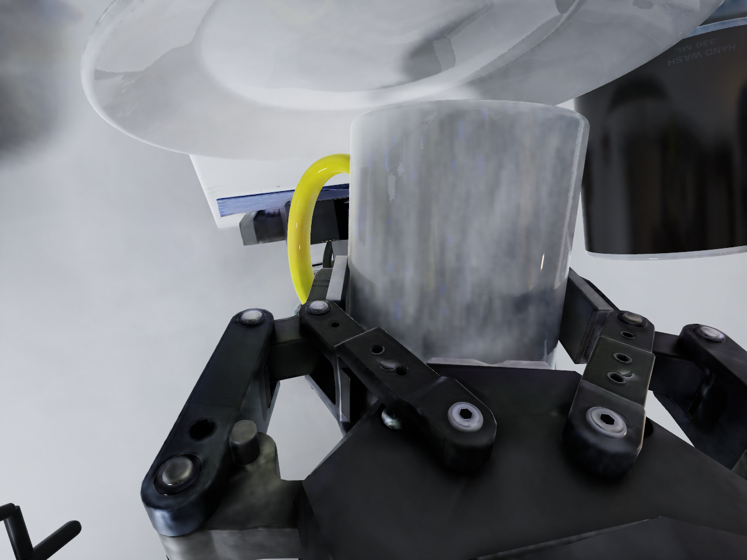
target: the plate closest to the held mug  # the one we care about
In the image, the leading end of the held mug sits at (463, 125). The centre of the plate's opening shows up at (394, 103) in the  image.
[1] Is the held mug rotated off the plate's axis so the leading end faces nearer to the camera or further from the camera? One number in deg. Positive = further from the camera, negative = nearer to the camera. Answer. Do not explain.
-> -2

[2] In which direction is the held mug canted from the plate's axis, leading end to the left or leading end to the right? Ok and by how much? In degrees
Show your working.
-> Leading end at (463, 125)
50 mm back along its center line: (452, 261)
If it were straight, that would be at (479, 261)
The difference has a component of 26.5 px to the left
At about 2.67 px/mm, that's 26.5 / 2.67 = 9.9 mm
Its back end leans asin(9.9 / 50) = 11° that way, so its leading end points to the right
Answer: 11° right

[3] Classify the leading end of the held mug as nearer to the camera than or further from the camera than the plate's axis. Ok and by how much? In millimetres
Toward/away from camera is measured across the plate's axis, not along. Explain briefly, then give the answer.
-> Leading end at (463, 125), plate at (394, 103)
Gap along the axis ≈ 12.9 mm
Pushed straight in, it lands at (458, 87)
Its miss has a component of 1.5 px nearer to the camera
Scale that way ≈ 0.83 px/mm
Offset = 1.5 / 0.83 = 1.8 mm
Answer: 1.8 mm nearer

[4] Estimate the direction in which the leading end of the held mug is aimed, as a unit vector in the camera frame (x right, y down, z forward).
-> [0.03, -0.98, -0.22]

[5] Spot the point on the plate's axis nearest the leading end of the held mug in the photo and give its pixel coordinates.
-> (399, 138)
